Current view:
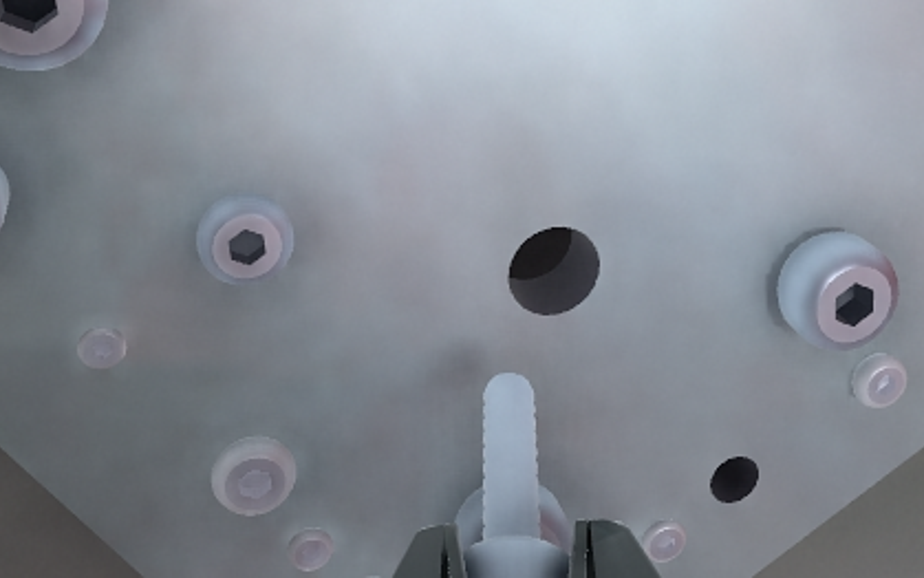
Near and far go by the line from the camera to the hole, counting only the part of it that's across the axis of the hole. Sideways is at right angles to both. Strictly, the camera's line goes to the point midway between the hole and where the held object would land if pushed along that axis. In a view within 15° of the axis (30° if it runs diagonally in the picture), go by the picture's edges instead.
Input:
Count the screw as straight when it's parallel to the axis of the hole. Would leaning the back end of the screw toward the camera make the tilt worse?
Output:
No
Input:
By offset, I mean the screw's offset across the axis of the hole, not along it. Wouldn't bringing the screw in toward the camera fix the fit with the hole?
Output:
Yes
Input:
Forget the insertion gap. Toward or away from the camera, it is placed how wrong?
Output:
Too far away from the camera
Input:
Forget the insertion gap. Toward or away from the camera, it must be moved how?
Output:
Toward the camera
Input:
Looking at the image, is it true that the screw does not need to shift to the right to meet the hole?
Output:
No
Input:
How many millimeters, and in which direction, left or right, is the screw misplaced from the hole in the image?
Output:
10.3 mm, left
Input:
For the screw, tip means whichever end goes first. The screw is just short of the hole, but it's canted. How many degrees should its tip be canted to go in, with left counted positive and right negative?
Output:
+18°
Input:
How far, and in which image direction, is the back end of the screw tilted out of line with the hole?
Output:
18° to the left
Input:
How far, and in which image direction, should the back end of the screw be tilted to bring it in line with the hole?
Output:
18° to the right
